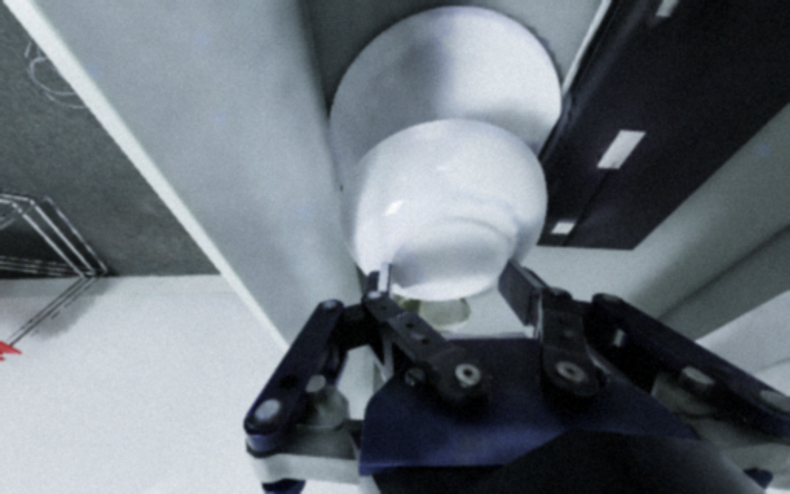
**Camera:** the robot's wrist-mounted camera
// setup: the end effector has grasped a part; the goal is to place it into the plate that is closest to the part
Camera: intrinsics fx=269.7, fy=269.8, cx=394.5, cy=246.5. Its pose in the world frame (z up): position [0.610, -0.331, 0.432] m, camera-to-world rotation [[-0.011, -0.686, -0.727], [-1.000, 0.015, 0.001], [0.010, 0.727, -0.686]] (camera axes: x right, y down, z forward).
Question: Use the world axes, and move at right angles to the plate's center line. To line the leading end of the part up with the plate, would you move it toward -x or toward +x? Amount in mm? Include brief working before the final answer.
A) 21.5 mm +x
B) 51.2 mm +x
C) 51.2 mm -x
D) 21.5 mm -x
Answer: Move to the right ≈ 11.1 mm, along [0.28, -0.96, 0.00]
Move away from the viewer ≈ -19.2 mm, along [-0.96, -0.28, 0.00]
x: 11.1 × 0.28 + -19.2 × -0.96 = 21.5 mm
Answer: A
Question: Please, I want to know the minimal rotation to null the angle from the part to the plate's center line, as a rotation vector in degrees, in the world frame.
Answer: [-1, -1, 0]
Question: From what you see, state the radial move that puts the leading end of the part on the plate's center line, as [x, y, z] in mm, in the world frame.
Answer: [21.5, -5.2, 0.0]
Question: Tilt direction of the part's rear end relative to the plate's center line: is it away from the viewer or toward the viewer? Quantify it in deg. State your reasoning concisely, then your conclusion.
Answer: If it were straight, the part would be seen about 42° from end-on
It's seen about 42° from end-on
Its rear end leans 42 - 42 = 0°
Answer: 0°
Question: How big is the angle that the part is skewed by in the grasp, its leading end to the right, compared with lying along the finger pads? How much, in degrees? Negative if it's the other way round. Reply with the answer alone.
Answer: 0
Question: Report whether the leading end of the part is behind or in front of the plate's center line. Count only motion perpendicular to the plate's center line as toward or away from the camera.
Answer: Behind
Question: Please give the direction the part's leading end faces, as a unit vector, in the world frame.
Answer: [-0.01, 0.01, -1.00]
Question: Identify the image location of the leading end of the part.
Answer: x=439, y=222
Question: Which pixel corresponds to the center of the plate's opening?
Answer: x=440, y=154
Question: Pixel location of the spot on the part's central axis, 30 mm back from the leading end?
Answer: x=445, y=255
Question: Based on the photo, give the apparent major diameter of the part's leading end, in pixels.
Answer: 209 px
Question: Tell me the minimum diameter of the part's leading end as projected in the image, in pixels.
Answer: 158 px
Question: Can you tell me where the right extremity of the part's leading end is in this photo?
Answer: x=545, y=197
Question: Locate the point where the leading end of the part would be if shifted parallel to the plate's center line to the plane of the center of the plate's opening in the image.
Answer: x=431, y=179
